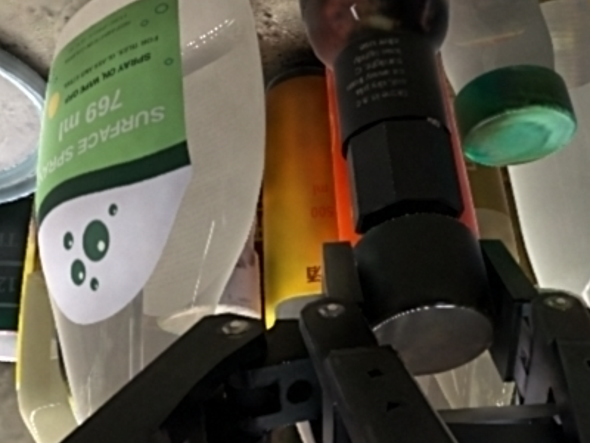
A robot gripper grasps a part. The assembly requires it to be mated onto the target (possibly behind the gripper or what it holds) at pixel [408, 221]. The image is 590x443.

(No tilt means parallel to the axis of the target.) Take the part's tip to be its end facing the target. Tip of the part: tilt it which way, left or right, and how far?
2.0° to the right
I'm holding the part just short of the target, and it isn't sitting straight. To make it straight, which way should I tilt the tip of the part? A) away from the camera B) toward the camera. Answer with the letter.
B
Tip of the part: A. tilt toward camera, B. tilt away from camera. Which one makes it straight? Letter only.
A
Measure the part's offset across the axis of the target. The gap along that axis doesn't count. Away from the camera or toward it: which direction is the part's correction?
Toward the camera.
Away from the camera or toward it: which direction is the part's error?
Away from the camera.
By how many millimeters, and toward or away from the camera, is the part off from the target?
3.8 mm away from the camera.
